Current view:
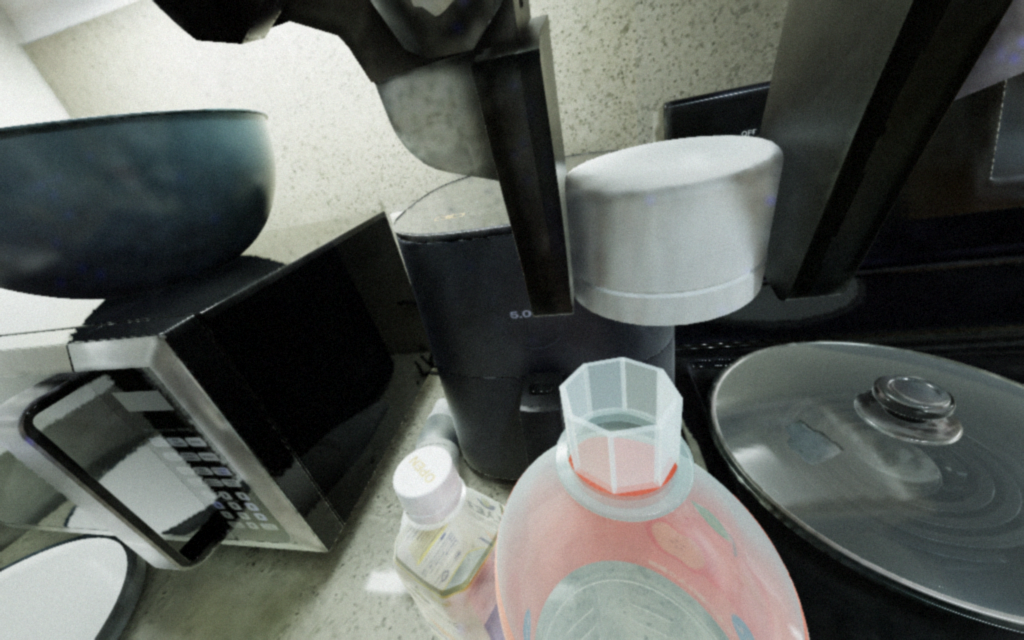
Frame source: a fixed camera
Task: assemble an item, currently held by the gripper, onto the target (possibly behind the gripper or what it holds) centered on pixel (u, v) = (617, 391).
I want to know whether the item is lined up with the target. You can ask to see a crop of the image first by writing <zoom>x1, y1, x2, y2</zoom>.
<zoom>420, 60, 860, 500</zoom>
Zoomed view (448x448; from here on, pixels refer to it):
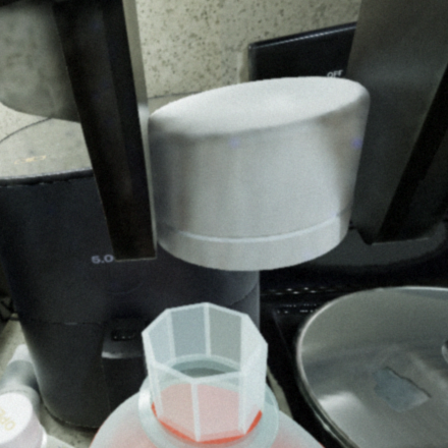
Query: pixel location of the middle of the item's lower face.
[242, 221]
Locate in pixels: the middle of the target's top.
[200, 337]
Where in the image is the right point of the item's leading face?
[345, 214]
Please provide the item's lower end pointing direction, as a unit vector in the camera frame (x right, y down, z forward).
[0.22, 0.82, 0.53]
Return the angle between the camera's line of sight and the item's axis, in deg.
61
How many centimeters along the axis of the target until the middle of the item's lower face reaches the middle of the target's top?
2.6 cm
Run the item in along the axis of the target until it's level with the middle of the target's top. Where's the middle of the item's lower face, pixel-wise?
[241, 333]
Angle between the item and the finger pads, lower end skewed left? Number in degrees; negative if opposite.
-1
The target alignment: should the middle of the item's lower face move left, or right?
Left
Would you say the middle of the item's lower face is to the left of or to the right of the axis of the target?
Right
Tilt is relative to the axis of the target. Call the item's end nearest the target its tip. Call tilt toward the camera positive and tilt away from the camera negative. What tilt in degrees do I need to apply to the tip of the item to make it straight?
+4°
